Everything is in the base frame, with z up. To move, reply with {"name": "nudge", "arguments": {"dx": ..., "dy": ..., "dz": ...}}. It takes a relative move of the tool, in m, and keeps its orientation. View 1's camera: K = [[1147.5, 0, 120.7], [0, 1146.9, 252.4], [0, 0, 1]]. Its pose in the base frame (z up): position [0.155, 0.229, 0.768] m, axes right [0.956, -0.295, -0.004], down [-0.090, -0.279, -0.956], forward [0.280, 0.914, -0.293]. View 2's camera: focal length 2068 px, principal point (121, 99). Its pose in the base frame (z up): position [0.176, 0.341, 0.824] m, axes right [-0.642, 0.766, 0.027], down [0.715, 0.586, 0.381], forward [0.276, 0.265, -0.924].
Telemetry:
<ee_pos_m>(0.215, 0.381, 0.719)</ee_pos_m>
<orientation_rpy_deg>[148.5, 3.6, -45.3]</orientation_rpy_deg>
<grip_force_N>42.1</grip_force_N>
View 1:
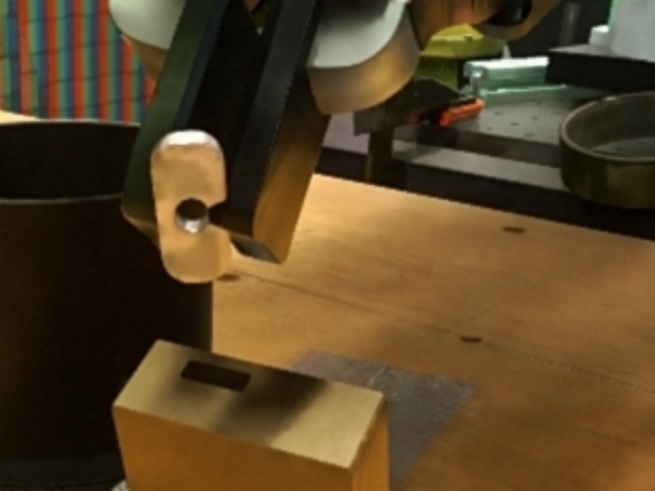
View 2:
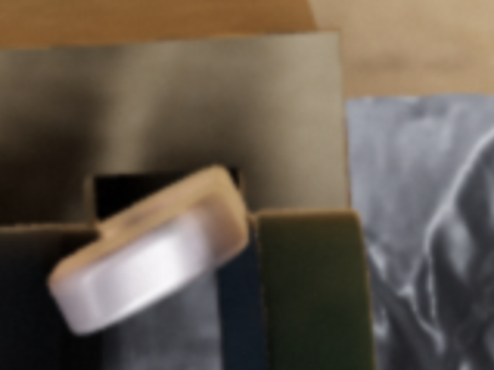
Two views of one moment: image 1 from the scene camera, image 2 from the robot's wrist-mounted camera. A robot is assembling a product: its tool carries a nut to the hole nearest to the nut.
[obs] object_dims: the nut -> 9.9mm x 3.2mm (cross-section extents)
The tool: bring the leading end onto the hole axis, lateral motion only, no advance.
{"name": "nudge", "arguments": {"dx": 0.000, "dy": 0.000, "dz": 0.000}}
